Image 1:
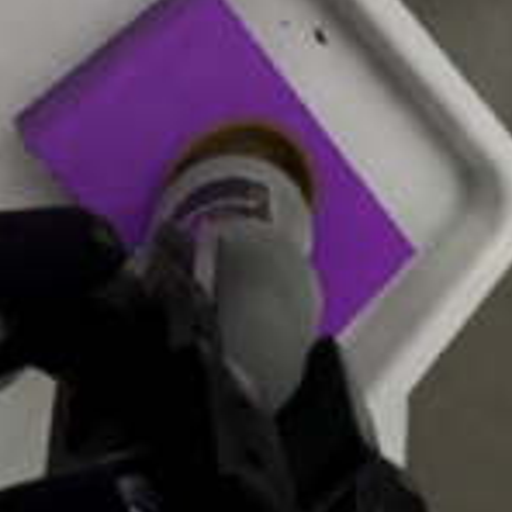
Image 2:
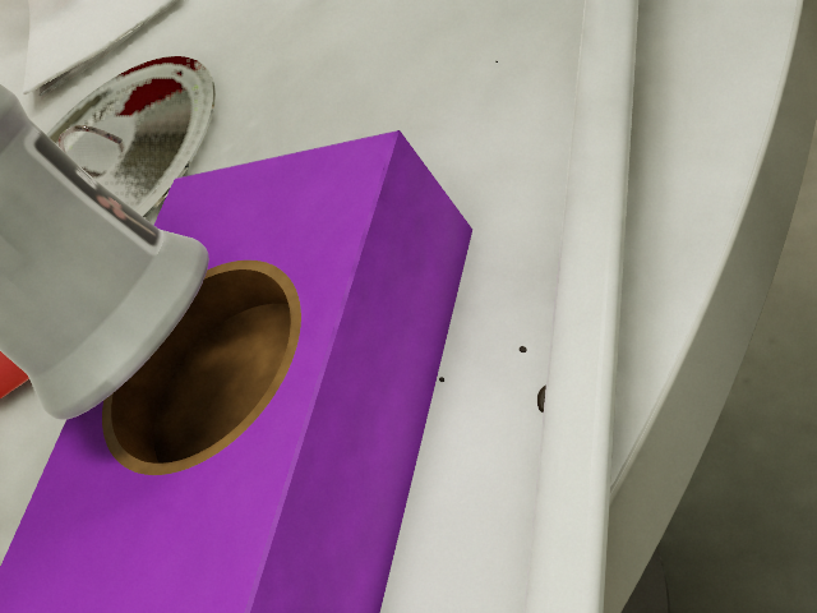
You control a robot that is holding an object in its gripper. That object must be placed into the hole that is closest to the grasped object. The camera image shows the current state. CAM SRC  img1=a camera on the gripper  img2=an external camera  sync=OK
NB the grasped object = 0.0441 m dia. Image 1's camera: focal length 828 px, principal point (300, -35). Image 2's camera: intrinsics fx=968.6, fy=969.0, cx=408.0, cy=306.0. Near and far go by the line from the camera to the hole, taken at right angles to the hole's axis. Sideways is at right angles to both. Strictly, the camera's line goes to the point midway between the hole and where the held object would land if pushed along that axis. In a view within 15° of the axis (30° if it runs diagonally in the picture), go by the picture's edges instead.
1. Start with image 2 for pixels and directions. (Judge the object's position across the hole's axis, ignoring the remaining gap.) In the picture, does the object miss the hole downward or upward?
It misses downward in the picture.
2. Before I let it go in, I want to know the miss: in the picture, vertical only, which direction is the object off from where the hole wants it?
Down
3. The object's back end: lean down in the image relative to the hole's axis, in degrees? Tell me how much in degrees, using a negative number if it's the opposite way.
-2
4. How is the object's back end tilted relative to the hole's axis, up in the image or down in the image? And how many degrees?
Up, 2°
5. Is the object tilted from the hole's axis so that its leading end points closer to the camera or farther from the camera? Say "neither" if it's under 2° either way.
Closer
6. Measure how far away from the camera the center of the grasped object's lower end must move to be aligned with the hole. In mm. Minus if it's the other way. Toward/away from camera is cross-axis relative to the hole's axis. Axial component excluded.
-7.2
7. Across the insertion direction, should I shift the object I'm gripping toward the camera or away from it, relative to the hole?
I should shift it toward the camera.
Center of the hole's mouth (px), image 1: (240, 201)
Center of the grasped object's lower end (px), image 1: (232, 232)
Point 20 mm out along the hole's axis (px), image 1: (265, 222)
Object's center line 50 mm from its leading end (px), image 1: (234, 314)
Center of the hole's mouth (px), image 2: (198, 361)
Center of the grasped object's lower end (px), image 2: (132, 331)
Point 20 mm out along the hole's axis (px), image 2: (130, 307)
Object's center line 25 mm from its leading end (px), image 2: (30, 248)
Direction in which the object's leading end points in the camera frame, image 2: [0.64, 0.64, 0.43]
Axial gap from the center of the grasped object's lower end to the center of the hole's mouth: 11.7 mm
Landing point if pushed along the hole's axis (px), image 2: (171, 361)
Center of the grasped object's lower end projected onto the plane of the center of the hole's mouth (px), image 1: (219, 219)
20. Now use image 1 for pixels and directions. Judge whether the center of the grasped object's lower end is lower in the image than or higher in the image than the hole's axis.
Lower
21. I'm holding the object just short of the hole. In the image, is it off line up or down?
down
